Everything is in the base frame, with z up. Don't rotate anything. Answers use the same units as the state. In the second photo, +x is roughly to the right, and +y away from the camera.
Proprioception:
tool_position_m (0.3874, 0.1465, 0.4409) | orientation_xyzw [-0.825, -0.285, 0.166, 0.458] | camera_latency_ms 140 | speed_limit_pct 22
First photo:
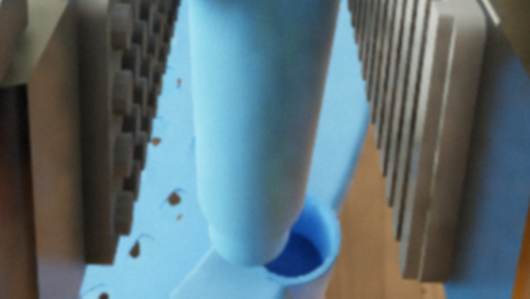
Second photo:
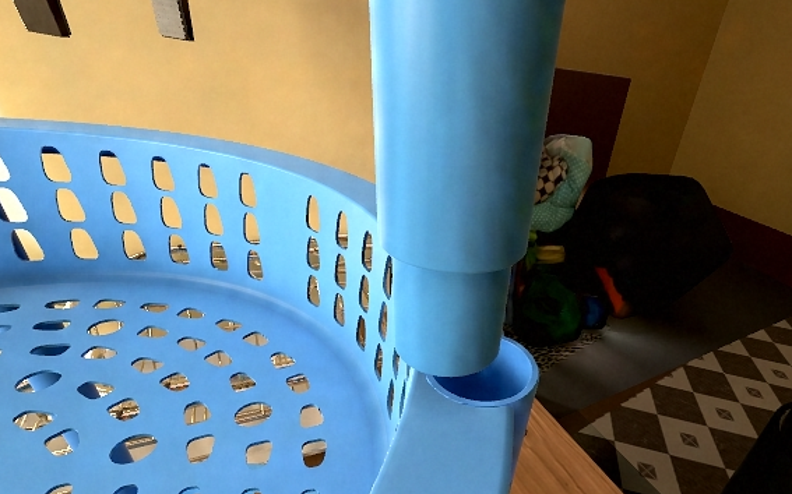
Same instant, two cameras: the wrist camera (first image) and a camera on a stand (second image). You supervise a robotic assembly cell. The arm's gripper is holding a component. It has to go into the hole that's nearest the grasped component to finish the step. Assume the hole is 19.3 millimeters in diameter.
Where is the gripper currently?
(0.3874, 0.1465, 0.4409)
